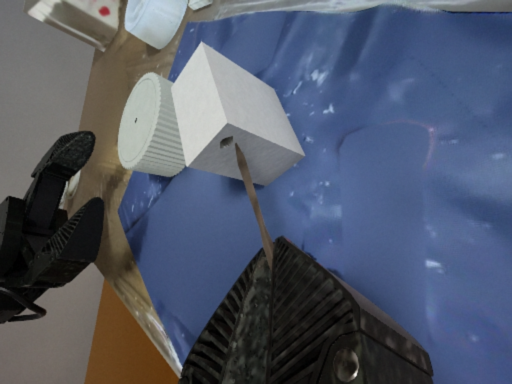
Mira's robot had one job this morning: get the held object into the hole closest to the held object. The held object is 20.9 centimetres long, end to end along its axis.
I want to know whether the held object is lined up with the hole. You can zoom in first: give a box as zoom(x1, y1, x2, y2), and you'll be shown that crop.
zoom(180, 90, 280, 190)
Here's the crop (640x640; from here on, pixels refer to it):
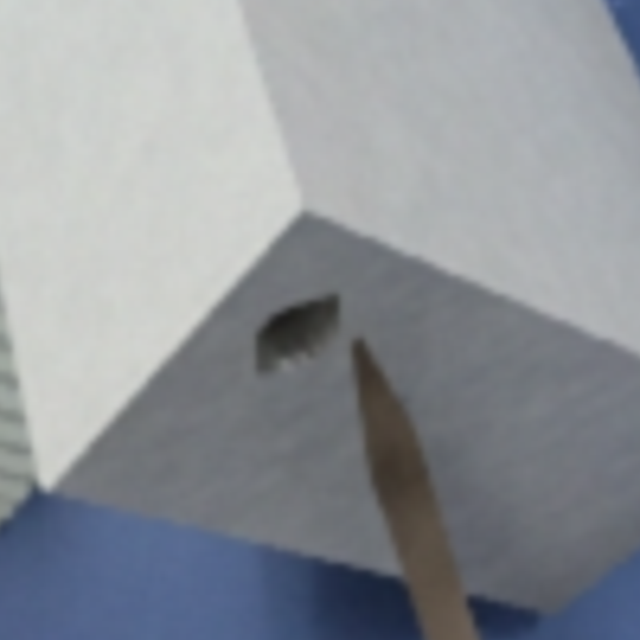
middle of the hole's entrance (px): (297, 335)
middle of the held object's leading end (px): (356, 342)
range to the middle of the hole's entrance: 12.0 cm
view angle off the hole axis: 51°
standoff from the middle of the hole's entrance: 0.1 mm
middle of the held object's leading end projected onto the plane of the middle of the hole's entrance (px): (356, 341)
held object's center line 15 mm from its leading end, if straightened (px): (410, 509)
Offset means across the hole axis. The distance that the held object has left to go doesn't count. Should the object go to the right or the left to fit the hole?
It should go to the left.
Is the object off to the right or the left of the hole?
It's off to the right.
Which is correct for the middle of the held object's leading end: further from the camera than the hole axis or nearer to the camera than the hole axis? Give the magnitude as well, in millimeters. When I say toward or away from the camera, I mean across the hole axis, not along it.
further, 2.5 mm
